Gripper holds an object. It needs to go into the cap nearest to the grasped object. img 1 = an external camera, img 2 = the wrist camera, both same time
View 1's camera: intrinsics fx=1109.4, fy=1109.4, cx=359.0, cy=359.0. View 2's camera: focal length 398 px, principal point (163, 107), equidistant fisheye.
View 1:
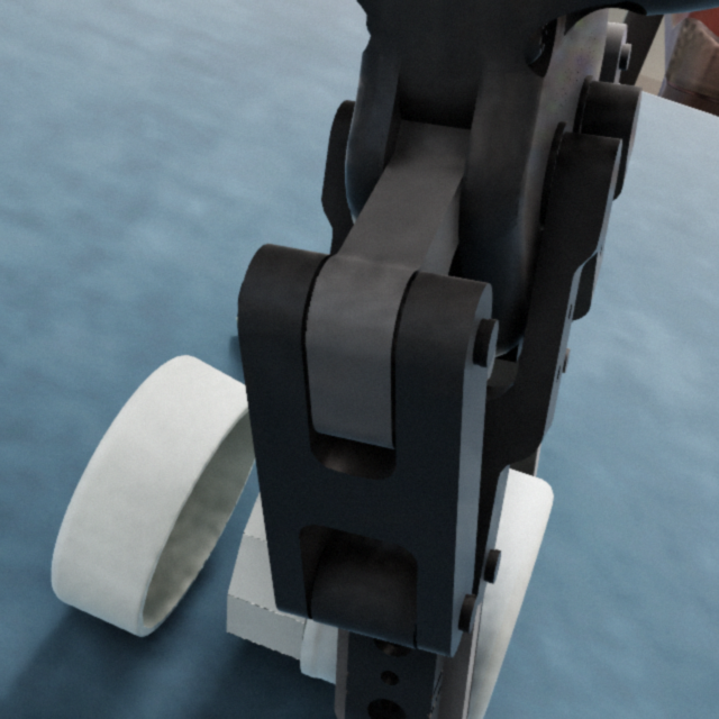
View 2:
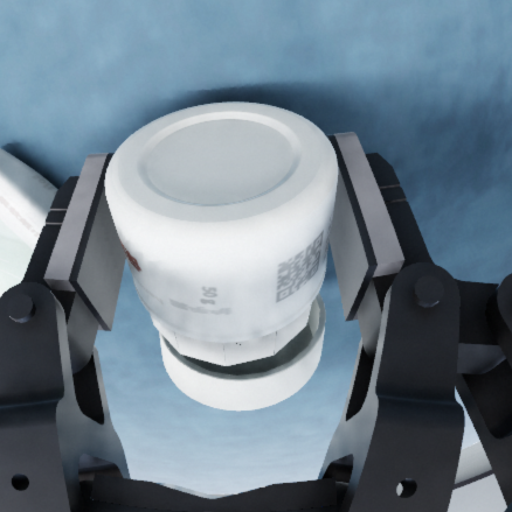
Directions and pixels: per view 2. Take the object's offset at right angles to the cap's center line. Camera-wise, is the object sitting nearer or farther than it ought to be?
nearer
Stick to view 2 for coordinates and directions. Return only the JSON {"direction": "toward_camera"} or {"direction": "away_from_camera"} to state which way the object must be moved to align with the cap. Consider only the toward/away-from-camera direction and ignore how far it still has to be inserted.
{"direction": "away_from_camera"}
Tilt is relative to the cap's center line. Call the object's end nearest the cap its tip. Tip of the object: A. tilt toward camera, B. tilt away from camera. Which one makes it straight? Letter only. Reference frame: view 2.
A
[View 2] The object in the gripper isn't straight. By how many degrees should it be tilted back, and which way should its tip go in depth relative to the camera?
8°, tip toward the camera
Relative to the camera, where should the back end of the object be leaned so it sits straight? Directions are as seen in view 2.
Away from the camera
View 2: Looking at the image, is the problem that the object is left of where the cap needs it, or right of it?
It's left of it.
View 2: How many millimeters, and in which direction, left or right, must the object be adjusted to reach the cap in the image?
2.9 mm, right
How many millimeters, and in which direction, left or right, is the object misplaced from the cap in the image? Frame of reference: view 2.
2.9 mm, left
